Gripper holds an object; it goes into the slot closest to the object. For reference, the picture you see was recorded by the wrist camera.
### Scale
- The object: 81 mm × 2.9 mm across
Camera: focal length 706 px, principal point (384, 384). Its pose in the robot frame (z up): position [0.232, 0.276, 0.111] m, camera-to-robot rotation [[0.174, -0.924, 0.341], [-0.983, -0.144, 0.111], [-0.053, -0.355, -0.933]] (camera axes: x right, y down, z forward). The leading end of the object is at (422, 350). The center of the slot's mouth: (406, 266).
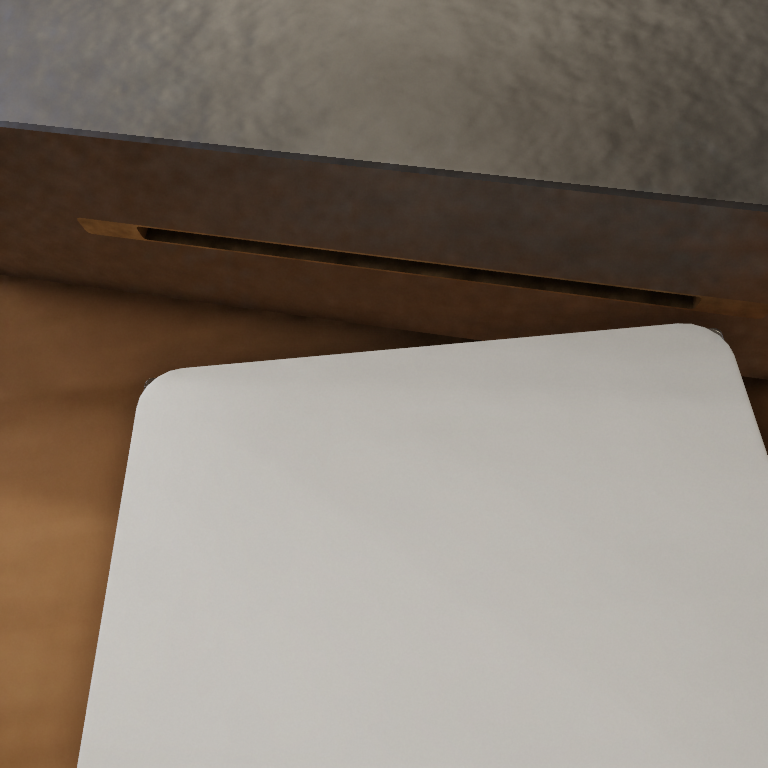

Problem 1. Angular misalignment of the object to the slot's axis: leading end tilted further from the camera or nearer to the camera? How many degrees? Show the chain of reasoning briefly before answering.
If it were straight, the object would be seen about 67° from end-on
It's seen about 57° from end-on
Its tail end leans 67 - 57 = 10° nearer to the camera, so its leading end points further from the camera
Answer: further, 10°
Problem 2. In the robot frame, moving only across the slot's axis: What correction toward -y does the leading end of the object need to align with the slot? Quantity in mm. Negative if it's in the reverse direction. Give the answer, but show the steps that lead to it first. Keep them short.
Move to the right ≈ -4.4 mm, along [0.00, -1.00, -0.09]
Move further from the camera ≈ -1.5 mm, along [0.00, 0.09, -1.00]
y: -4.4 × -1.0 + -1.5 × 0.09 = 4.3 mm
Answer: -4.3
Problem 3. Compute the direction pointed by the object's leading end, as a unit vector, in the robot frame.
[0.96, 0.21, -0.16]
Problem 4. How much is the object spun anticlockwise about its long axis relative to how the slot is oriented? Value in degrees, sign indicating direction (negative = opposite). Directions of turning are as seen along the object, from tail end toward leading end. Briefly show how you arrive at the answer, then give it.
Across its leading end, its midline runs from (165, 373) to (697, 325)
Matched to the slot, that would run from (158, 363) to (691, 337)
So it's rolled about 4° anticlockwise
Answer: 4
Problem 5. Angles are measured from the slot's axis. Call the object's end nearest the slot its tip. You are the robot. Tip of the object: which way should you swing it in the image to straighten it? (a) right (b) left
a
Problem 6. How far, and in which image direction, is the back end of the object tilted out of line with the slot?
11° to the right
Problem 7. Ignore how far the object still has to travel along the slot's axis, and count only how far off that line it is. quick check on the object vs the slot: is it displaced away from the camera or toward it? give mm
away from the camera, 1.5 mm
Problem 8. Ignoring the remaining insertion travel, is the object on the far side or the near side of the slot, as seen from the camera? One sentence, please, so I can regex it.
It is on the far side.
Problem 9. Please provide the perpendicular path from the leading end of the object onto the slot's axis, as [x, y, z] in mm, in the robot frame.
[0.0, 4.2, 1.9]
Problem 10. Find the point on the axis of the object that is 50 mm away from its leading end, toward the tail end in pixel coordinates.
(450, 750)
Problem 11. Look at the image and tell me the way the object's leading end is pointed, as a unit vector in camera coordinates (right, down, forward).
[-0.03, -0.86, 0.50]
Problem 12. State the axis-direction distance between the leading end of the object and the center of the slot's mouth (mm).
11.9 mm
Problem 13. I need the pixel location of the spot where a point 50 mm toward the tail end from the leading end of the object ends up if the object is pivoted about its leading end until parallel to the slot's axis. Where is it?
(356, 740)
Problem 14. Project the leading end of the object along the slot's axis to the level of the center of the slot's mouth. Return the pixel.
(435, 276)
